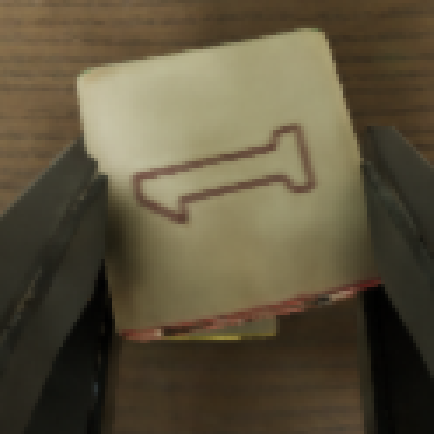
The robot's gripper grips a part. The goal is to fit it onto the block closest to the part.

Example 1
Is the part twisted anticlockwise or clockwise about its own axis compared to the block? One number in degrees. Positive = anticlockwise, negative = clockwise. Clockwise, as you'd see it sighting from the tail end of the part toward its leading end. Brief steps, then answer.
Across its leading end, its midline runs from x=122, y=239 to x=321, y=199
Matched to the block, that would run from x=121, y=222 to x=323, y=216
So it's rolled about 10° anticlockwise
So: +10
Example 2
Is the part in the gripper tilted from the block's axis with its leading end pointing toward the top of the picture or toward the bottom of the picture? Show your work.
Leading end at x=223, y=221
30 mm back along its center line: x=230, y=173
If it were straight, that would be at x=220, y=194
The difference has a component of 21.4 px toward the top of the picture
At about 9.13 px/mm, that's 21.4 / 9.13 = 2.3 mm
Its tail end leans asin(2.3 / 30) = 4° that way, so its leading end points toward the bottom of the picture
So: Down
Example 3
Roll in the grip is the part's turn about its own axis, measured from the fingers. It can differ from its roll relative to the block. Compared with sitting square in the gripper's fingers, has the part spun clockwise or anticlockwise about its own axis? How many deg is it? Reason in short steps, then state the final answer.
Across its leading end, its midline runs from x=122, y=239 to x=321, y=199
Square in the fingers, that would run from x=121, y=218 to x=324, y=220
So it's rolled about 12° anticlockwise
So: Anticlockwise, 12°
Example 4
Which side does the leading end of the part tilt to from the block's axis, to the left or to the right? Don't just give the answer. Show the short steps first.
Leading end at x=223, y=221
30 mm back along its center line: x=230, y=173
If it were straight, that would be at x=220, y=194
The difference has a component of 9.2 px to the right
At about 9.45 px/mm, that's 9.2 / 9.45 = 1.0 mm
Its tail end leans asin(1.0 / 30) = 2° that way, so its leading end points to the left
So: Left
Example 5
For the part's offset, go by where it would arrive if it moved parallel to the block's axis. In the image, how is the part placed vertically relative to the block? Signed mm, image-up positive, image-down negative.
+2.5 mm
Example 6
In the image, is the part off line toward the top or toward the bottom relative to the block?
Toward the top
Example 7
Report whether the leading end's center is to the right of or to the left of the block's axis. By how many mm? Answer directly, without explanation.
Right, 7.4 mm
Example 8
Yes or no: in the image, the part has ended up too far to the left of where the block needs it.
No
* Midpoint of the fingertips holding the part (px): x=238, y=164
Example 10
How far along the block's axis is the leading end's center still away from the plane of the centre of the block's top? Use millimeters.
Hard to tell from nearly end-on: roughly 0 to 11 mm. A side view would settle it.
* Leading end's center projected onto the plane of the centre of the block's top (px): x=223, y=226
